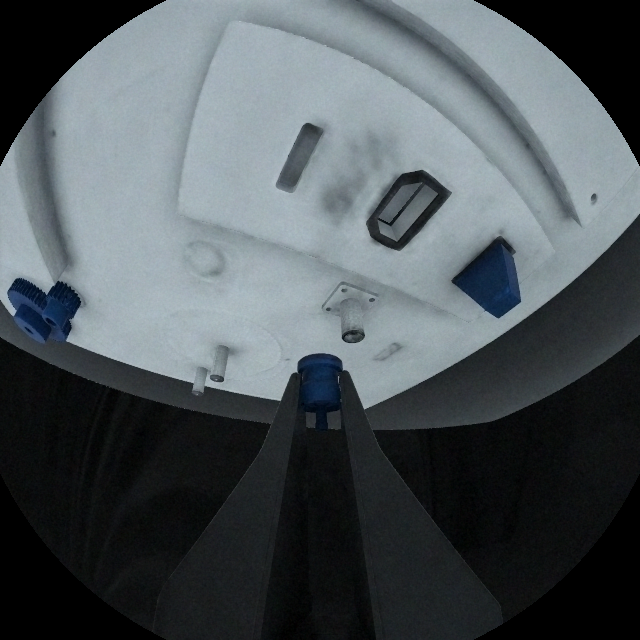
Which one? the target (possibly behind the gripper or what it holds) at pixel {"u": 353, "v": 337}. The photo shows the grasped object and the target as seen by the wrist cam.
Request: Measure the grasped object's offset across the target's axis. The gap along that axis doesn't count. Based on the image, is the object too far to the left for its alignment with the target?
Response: Yes
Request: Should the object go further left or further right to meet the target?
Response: right
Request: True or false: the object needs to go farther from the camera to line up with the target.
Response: True
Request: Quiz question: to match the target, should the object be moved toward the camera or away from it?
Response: Away from it
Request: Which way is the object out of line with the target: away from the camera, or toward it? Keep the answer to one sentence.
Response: It is out of line toward the camera.
